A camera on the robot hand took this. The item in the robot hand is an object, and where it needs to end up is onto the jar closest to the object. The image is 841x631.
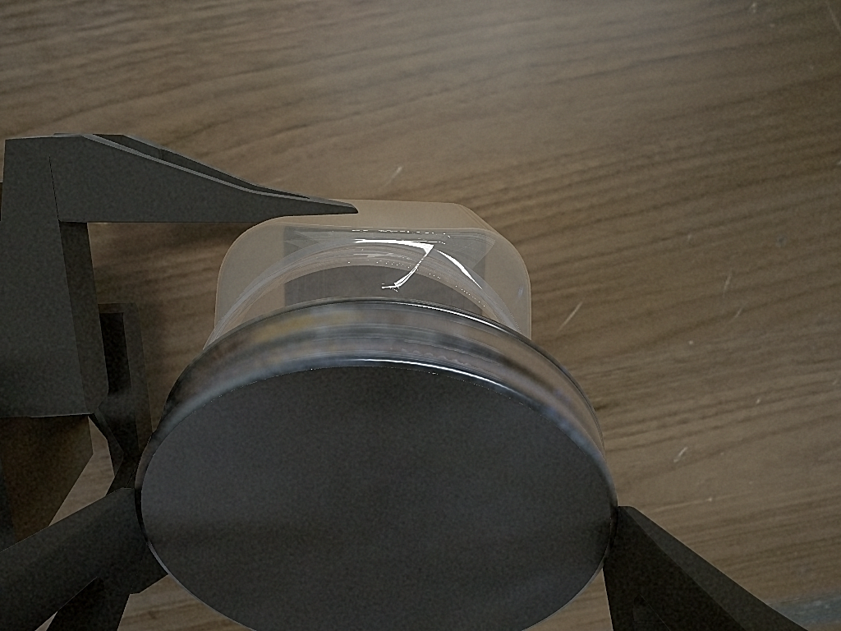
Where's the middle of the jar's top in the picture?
[366, 431]
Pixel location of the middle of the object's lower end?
[382, 475]
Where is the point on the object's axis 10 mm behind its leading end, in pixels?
[378, 517]
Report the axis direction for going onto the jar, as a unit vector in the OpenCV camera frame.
[-0.03, -0.26, 0.97]
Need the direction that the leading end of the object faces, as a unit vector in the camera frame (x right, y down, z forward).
[0.02, -0.57, 0.82]
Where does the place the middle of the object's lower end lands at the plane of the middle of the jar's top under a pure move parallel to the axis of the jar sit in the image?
[385, 437]
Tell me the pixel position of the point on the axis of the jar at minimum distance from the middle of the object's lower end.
[361, 468]
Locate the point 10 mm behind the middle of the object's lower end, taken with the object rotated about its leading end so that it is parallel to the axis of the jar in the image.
[380, 503]
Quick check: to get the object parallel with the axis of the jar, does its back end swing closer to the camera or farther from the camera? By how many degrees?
20° closer
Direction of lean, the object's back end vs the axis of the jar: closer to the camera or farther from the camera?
farther
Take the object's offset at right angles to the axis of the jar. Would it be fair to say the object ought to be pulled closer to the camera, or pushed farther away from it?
pulled
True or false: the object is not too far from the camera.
False
